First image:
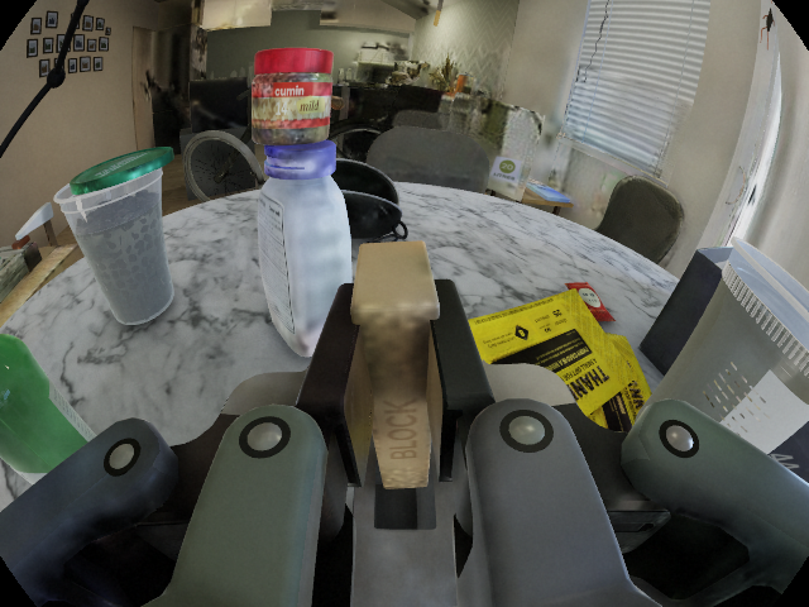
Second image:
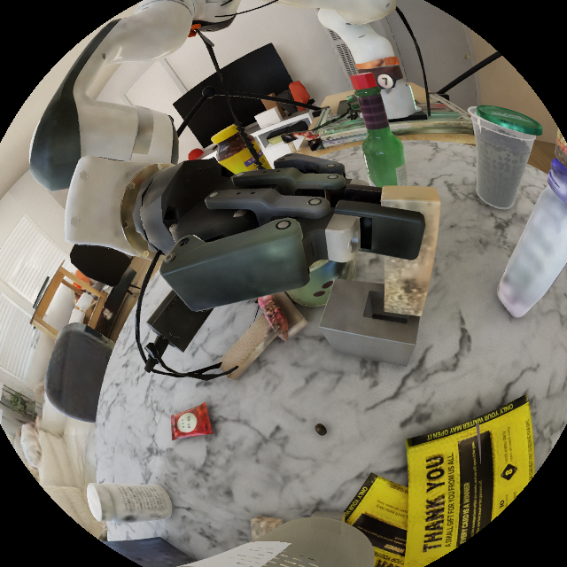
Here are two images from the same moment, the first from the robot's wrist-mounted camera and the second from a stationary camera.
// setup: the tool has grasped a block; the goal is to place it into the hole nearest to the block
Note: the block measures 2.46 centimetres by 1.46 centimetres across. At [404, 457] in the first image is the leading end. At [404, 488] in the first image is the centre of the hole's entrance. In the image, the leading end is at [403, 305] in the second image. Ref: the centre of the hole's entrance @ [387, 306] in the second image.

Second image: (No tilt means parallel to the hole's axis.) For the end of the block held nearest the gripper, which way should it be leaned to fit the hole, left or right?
left
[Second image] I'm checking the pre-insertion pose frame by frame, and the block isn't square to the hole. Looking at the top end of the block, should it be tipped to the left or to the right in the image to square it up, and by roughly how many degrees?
To the left, about 2°
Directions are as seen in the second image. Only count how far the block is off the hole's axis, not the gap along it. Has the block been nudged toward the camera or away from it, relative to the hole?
Toward it
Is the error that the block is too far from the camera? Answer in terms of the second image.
No
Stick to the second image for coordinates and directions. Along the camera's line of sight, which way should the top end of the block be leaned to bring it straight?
Toward the camera
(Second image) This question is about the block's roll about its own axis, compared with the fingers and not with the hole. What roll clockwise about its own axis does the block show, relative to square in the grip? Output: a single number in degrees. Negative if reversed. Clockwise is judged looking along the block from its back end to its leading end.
-2
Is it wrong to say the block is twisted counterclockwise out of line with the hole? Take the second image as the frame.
No
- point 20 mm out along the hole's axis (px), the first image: [413, 466]
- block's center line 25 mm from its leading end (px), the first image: [401, 419]
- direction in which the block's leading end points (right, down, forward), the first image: [0.03, 0.81, 0.59]
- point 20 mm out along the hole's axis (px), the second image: [387, 290]
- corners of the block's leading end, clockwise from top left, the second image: [386, 294], [422, 298], [421, 317], [383, 312]
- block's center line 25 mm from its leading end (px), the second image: [407, 277]
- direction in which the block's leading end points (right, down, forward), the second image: [0.33, 0.67, 0.67]
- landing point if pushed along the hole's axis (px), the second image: [403, 307]
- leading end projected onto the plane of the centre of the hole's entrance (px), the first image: [402, 461]
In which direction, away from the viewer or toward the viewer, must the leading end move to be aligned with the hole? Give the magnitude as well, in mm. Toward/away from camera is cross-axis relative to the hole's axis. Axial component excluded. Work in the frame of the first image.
10.0 mm toward
